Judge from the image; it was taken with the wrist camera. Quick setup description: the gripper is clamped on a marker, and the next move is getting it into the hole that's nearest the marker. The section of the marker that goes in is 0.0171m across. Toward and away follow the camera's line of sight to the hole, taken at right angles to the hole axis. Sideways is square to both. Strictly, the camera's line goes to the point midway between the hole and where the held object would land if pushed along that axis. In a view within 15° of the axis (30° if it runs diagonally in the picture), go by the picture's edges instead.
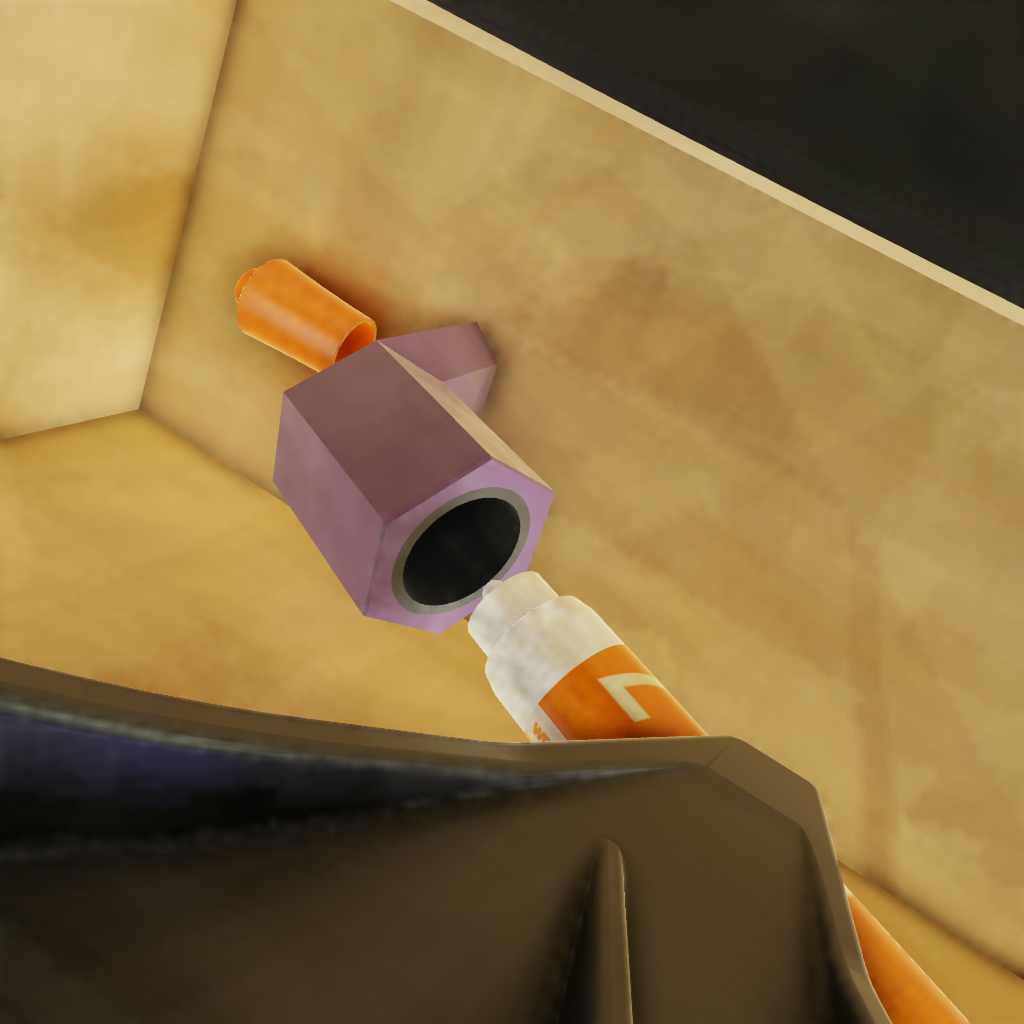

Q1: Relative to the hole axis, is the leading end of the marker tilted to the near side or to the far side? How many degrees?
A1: 7.4° to the near side
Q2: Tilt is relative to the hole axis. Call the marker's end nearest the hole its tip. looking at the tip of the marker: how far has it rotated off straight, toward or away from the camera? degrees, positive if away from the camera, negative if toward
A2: -7.4°
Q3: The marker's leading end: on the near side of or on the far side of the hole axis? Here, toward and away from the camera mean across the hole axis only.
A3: Near side
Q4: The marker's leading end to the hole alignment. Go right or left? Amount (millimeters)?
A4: 0 mm
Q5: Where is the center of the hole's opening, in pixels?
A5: (463, 553)
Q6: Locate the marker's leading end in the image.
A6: (488, 584)
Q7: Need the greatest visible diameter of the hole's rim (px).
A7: 137
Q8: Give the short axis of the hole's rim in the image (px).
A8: 80
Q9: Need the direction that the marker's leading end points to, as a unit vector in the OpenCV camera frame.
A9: [-0.59, -0.65, 0.48]
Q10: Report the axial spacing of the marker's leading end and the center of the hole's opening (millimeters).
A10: 10
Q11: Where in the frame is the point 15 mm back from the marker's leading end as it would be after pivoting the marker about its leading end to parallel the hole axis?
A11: (550, 658)
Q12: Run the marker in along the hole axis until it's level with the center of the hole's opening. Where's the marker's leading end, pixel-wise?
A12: (450, 539)
